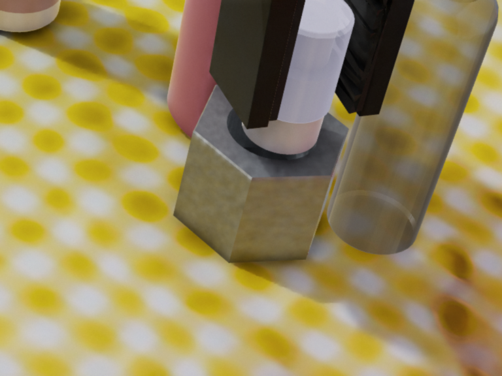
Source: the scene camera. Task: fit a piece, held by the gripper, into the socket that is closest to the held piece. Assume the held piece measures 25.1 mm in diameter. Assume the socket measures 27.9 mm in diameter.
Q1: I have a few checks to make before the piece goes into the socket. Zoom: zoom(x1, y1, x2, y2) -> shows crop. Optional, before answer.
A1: zoom(150, 0, 430, 280)
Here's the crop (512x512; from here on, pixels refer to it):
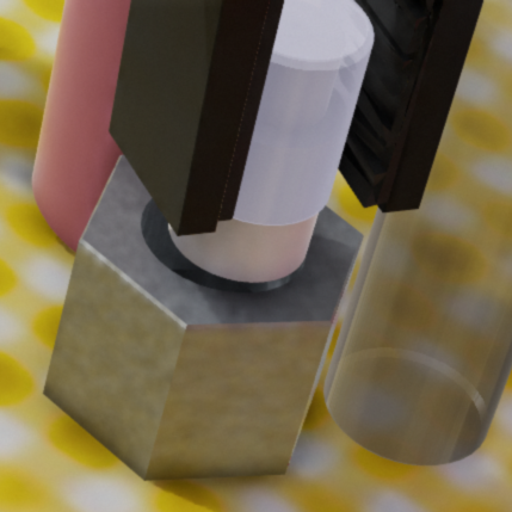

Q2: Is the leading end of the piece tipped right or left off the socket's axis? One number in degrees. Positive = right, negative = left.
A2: 0

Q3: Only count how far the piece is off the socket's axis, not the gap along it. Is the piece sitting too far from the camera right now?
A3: No

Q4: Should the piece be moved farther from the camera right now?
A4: Yes

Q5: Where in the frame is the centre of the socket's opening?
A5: (224, 236)

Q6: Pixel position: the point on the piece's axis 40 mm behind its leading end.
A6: (291, 41)

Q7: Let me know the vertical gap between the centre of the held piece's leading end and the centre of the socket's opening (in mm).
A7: 3 mm

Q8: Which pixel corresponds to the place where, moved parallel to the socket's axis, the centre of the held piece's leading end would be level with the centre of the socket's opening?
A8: (234, 248)
